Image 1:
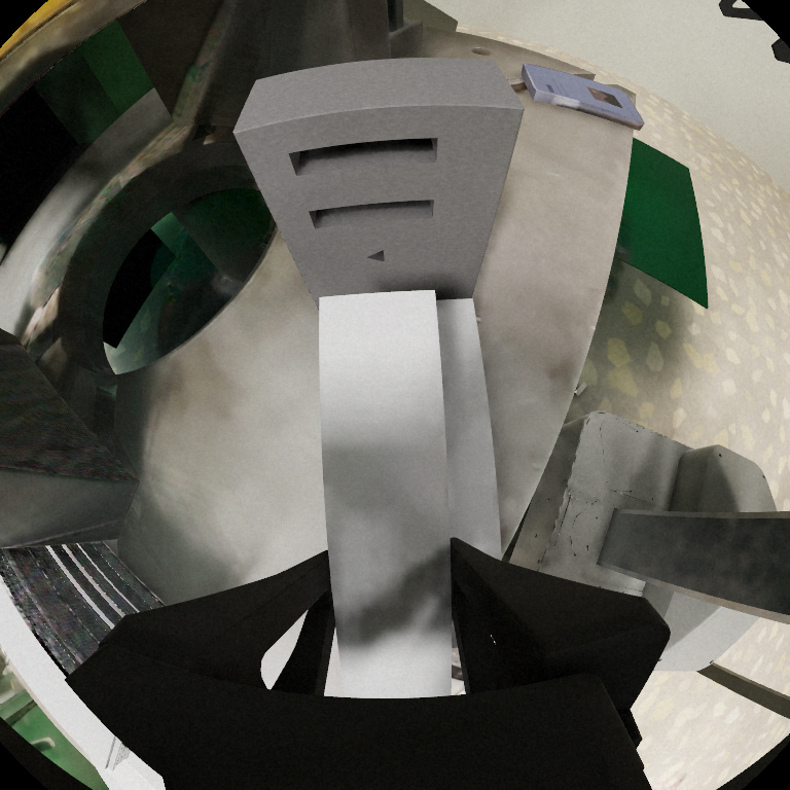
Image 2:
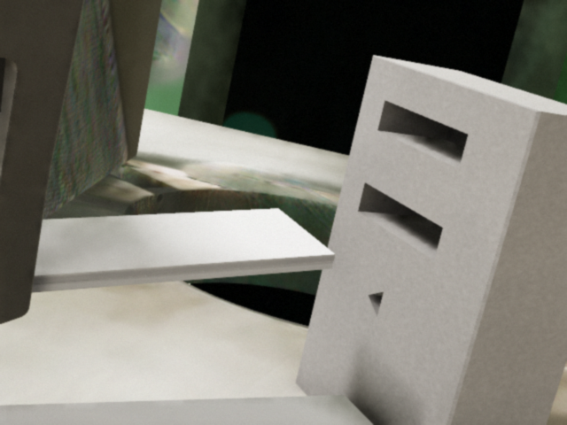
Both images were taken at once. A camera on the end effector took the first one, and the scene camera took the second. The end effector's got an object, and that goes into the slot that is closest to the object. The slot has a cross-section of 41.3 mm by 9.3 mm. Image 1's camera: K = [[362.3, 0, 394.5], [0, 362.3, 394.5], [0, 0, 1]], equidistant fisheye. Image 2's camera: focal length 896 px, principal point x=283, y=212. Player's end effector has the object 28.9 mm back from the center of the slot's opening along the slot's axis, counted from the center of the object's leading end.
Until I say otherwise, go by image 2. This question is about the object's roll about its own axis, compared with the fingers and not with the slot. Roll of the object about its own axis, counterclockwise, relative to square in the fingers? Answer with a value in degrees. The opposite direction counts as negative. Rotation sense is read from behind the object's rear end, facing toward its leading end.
-1
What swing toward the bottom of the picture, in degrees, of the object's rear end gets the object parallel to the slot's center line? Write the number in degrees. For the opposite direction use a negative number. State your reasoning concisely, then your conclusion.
Leading end at x=304, y=236
50 mm back along its center line: x=124, y=247
If it were straight, that would be at x=128, y=225
The difference has a component of 23.3 px toward the bottom of the picture
At about 4.02 px/mm, that's 23.3 / 4.02 = 5.8 mm
Its rear end leans asin(5.8 / 50) = 7° that way, so its leading end points toward the top of the picture
So: -7
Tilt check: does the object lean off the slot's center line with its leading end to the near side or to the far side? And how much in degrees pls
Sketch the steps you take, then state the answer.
Leading end at x=304, y=236
50 mm back along its center line: x=124, y=247
If it were straight, that would be at x=128, y=225
The difference has a component of 3.6 px to the far side
At about 1.27 px/mm, that's 3.6 / 1.27 = 2.8 mm
Its rear end leans asin(2.8 / 50) = 3° that way, so its leading end points to the near side
So: near side, 3°
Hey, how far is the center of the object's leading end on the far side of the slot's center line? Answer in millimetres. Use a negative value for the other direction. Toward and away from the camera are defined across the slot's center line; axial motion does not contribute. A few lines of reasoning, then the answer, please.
Image 2: leading end at x=304, y=236, slot at x=397, y=218
Image 1: leading end at x=377, y=295, slot at x=372, y=213
Let g be the gap along the axis, d the offset away from image 2's camera, and s the offset downward in image 2
s ≈ 6.9 mm
In image 2 it looks 24.8 mm out along the axis: 0.82 g + 0.58 d - 0.01 s = 24.8
In image 1 it looks 0.4 mm across the axis (right is positive): -0.93 d + 0.36 s = 0.4
Solving: g = 28.7 mm, d = 2.2 mm
So: 2.2
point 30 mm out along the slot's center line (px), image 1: x=375, y=286
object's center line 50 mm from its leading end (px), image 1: x=384, y=457
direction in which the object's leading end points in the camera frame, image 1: [-0.05, -0.99, 0.12]
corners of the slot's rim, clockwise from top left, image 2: x=364, y=182, x=442, y=227, x=434, y=260, x=357, y=211
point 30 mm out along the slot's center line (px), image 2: x=306, y=211
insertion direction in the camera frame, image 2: [0.88, 0.07, 0.47]
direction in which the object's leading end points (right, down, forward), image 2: [0.91, -0.04, 0.42]
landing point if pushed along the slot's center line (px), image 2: x=391, y=242
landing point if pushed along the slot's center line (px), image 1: x=373, y=226
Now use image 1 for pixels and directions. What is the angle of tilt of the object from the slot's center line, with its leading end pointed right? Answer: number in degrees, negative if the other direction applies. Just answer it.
1
